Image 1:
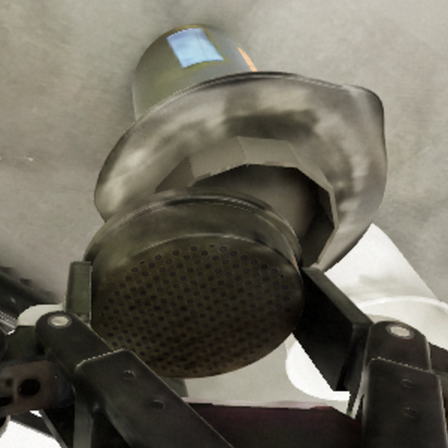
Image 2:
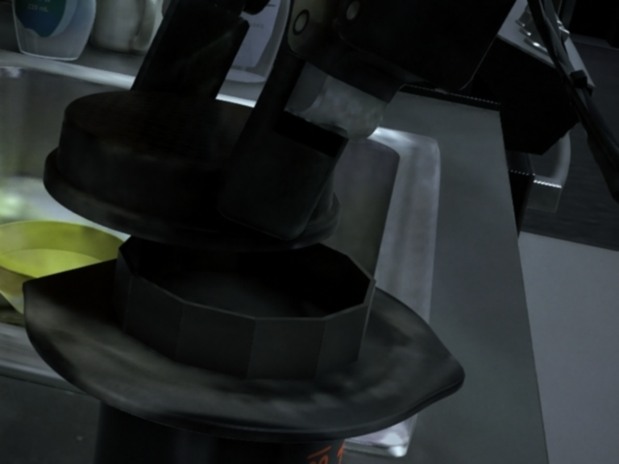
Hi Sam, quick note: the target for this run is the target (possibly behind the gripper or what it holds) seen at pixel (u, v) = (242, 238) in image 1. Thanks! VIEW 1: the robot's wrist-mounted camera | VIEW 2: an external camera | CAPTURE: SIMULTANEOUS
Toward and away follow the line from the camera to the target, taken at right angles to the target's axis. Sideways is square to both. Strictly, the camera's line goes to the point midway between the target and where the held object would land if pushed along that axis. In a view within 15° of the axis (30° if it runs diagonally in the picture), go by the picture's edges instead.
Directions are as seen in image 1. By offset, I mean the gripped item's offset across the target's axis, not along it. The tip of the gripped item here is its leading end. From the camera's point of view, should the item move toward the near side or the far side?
Toward the near side.
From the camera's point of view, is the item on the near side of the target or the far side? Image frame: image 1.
The far side.
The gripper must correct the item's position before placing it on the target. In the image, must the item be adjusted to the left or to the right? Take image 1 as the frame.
To the right
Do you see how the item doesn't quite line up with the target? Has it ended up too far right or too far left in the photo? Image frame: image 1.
It's ended up too far left.
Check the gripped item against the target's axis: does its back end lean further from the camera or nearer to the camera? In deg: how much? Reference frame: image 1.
0.1° nearer
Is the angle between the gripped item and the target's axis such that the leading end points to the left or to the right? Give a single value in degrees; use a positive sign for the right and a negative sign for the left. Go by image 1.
0.0
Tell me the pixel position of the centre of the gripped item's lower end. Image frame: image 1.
(187, 277)
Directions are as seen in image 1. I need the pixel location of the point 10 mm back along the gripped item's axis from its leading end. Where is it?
(191, 298)
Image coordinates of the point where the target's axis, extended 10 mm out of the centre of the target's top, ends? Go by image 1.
(249, 258)
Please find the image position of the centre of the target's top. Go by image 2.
(249, 264)
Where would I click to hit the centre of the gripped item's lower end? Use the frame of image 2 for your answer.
(194, 197)
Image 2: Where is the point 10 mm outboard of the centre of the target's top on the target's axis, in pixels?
(256, 226)
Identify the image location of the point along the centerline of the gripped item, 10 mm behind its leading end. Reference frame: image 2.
(199, 159)
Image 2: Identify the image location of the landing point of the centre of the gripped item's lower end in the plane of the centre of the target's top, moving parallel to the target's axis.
(188, 234)
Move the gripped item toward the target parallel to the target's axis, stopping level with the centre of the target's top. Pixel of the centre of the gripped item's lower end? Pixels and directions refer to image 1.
(183, 257)
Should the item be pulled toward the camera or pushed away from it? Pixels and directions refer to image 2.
pulled
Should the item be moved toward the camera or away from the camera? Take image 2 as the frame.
toward the camera
